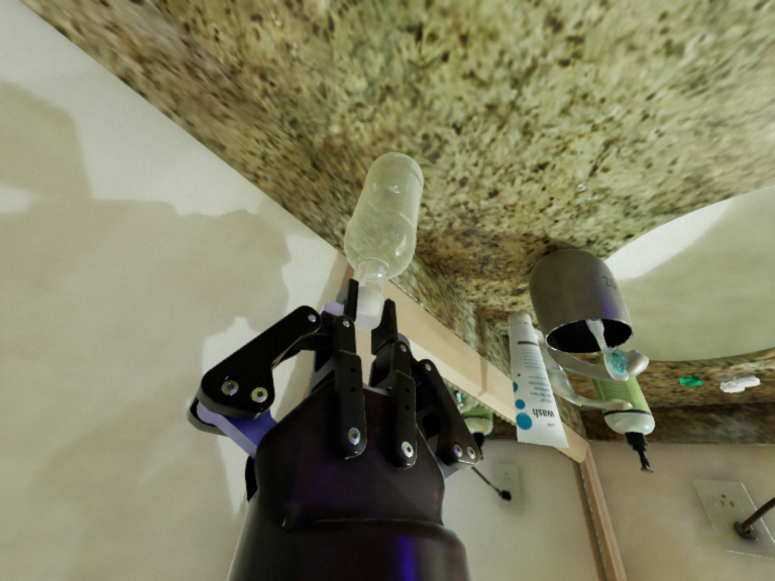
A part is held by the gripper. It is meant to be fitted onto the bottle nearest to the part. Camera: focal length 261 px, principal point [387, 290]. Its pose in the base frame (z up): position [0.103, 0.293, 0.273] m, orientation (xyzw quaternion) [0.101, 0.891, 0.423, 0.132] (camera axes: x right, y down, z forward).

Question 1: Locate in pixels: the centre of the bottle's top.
[368, 288]
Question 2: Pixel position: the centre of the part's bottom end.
[365, 298]
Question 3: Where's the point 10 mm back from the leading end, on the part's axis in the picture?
[362, 310]
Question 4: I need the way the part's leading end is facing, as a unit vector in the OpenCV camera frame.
[0.13, -0.77, 0.62]
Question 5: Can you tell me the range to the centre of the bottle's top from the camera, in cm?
19.1 cm
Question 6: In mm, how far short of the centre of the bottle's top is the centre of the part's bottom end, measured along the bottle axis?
7.6 mm
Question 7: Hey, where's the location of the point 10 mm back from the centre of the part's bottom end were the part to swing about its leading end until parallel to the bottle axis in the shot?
[362, 310]
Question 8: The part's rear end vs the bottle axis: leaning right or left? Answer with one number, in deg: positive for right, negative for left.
1
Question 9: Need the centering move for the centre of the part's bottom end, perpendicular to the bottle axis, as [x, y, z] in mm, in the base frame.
[-2.1, -2.7, 0.0]
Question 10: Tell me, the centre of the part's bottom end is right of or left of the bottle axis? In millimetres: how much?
0.5 mm left
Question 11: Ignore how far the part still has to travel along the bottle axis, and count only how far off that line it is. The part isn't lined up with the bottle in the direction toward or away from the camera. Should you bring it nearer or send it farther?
Nearer
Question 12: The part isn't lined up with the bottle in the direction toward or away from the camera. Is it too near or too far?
Too far
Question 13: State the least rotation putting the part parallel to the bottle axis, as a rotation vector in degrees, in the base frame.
[0, 1, 0]
